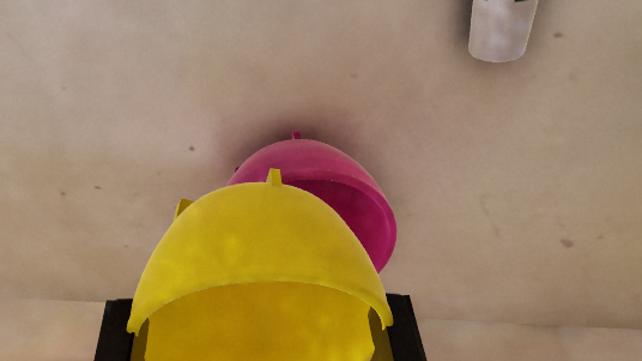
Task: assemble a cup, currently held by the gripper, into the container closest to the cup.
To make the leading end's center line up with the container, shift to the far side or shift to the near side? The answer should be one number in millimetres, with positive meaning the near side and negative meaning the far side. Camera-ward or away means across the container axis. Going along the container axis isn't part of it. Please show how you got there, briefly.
Leading end at (257, 224), container at (304, 248)
Gap along the axis ≈ 9.9 mm
Pushed straight in, it lands at (255, 201)
Its miss has a component of 52.4 px to the near side
Scale that way ≈ 2.46 px/mm
Offset = 52.4 / 2.46 = 21.3 mm
Final answer: -21.3
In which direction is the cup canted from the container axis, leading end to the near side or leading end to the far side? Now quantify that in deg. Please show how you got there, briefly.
Leading end at (257, 224)
30 mm back along its center line: (261, 327)
If it were straight, that would be at (262, 315)
The difference has a component of 13.5 px to the far side
At about 2.72 px/mm, that's 13.5 / 2.72 = 5.0 mm
Its tail end leans asin(5.0 / 30) = 10° that way, so its leading end points to the near side
Final answer: Near side, 10°
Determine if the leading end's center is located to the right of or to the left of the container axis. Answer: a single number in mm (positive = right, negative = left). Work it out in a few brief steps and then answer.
Leading end at (257, 224), container at (304, 248)
Gap along the axis ≈ 9.9 mm
Pushed straight in, it lands at (255, 201)
Its miss has a component of 42.7 px left
Scale that way ≈ 3.34 px/mm
Offset = 42.7 / 3.34 = 12.8 mm
Final answer: -12.8
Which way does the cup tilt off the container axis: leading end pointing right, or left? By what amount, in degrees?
Right, 1°
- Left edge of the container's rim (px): (217, 258)
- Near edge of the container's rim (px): (298, 179)
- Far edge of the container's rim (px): (308, 303)
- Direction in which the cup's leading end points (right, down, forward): [-0.06, -0.76, 0.65]
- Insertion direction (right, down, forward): [-0.07, -0.64, 0.77]
